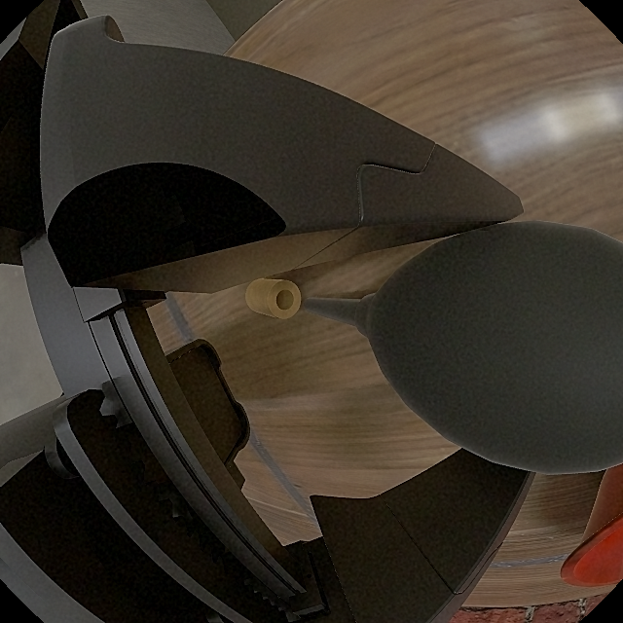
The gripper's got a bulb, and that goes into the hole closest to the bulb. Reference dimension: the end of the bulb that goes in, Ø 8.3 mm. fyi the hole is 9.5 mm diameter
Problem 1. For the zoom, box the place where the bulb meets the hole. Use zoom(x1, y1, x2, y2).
zoom(240, 240, 350, 350)
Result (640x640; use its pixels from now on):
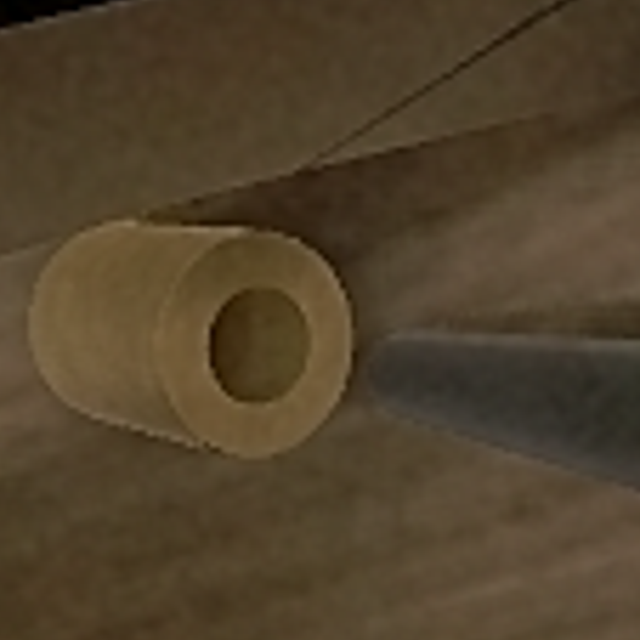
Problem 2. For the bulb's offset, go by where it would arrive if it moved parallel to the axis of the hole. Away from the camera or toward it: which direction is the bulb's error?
Away from the camera.
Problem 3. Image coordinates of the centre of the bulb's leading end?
(399, 372)
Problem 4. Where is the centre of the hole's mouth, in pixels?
(259, 345)
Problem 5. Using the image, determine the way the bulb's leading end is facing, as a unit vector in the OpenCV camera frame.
[-0.55, -0.11, 0.83]
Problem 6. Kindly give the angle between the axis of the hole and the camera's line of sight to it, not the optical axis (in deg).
32°
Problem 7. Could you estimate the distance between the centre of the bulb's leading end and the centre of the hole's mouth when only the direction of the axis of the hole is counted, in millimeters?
11.6 mm
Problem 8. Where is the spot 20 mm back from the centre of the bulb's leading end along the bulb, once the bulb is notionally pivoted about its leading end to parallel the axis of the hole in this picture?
(576, 403)
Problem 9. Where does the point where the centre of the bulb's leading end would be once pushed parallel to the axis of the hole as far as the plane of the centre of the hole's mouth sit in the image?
(315, 357)
